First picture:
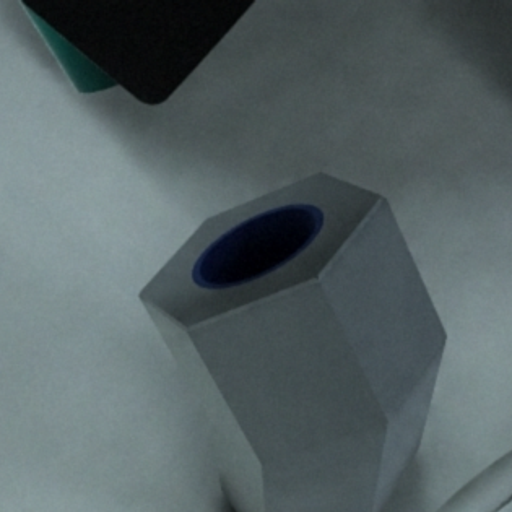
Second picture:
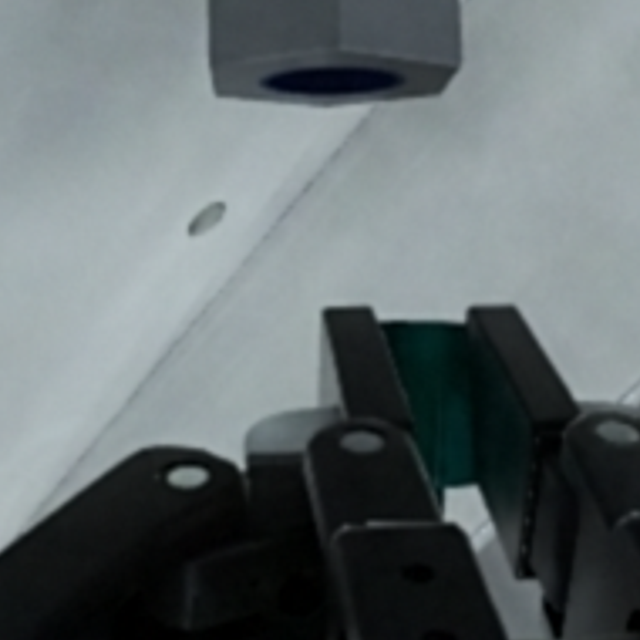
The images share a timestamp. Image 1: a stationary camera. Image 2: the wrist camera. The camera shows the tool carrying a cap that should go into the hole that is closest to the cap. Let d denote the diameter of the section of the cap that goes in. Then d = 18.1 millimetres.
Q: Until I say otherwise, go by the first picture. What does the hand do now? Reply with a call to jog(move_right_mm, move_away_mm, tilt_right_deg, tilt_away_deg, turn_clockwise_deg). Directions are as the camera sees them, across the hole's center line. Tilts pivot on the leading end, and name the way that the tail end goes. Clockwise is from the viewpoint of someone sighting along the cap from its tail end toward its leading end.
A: jog(4.1, 10.8, -2, -1, 0)
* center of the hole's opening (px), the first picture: (257, 245)
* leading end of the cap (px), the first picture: (129, 64)
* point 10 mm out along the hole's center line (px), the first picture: (227, 187)
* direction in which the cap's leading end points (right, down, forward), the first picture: [0.41, 0.77, 0.49]
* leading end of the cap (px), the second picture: (418, 322)
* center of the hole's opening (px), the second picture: (332, 82)
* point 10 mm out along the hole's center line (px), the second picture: (334, 150)
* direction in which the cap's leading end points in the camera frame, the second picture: [0.01, -1.00, -0.04]
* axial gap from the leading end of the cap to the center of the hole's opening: 34.5 mm
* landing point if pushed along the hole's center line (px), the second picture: (412, 83)
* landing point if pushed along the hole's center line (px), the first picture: (245, 286)

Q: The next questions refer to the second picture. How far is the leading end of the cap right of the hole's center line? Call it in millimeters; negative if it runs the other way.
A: +11.4
